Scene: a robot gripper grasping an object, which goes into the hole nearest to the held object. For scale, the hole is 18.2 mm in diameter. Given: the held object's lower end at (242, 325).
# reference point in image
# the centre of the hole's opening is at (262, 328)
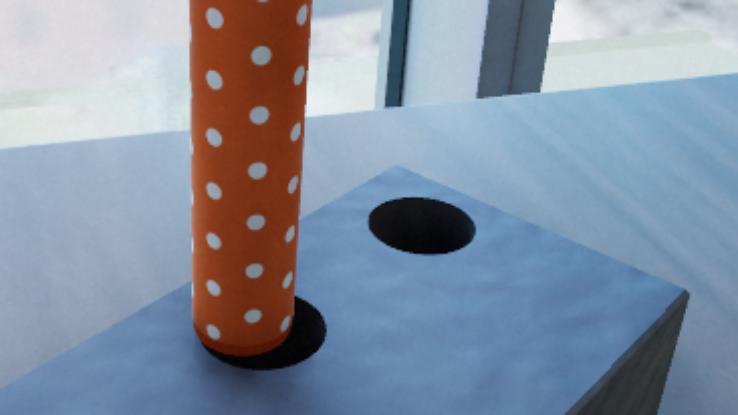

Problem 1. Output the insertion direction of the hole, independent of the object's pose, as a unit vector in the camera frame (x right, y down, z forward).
[-0.05, 0.86, 0.51]
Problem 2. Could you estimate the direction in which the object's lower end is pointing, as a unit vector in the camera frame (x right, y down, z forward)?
[-0.07, 0.83, 0.55]
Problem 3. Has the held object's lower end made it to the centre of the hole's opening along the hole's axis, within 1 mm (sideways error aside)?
Yes
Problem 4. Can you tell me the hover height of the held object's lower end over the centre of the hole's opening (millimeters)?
1 mm
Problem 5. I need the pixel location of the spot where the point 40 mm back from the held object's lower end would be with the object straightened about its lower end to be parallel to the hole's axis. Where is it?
(243, 64)
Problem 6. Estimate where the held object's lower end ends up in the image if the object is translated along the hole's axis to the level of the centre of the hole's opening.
(242, 330)
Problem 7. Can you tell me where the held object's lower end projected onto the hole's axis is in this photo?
(262, 322)
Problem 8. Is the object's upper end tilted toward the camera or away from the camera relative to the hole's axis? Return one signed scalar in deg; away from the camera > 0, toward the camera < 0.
-3
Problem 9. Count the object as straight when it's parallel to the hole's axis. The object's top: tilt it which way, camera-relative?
Away from the camera.
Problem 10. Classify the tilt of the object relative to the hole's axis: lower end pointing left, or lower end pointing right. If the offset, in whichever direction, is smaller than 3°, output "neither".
neither
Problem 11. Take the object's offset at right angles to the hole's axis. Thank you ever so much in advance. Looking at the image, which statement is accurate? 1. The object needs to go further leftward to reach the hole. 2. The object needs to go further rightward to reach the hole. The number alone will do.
2
